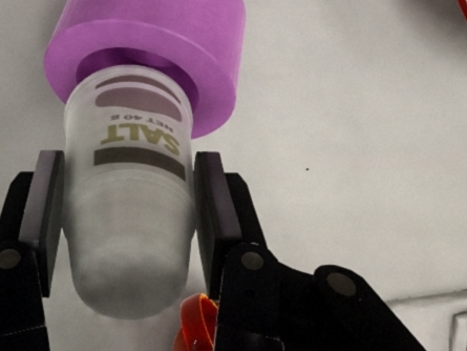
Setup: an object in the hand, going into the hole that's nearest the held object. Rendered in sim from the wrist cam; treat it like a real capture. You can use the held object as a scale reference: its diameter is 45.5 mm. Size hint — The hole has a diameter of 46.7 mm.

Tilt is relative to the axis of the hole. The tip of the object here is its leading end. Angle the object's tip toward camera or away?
toward
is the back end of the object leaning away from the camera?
no
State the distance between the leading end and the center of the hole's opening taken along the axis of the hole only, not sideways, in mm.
13.1 mm
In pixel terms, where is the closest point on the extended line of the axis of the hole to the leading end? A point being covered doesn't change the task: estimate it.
[128, 118]
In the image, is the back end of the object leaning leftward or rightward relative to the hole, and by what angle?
Rightward, 9°
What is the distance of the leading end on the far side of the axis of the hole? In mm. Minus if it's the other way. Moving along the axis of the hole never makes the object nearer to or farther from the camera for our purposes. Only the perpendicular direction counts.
0.9
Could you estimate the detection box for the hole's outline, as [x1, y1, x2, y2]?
[75, 47, 199, 125]
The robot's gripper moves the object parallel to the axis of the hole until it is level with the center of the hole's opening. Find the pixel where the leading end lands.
[136, 90]
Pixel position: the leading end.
[128, 120]
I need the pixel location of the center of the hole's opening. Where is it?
[136, 89]
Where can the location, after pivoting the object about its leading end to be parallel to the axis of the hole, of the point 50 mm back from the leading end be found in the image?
[89, 258]
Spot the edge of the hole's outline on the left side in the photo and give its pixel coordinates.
[75, 72]
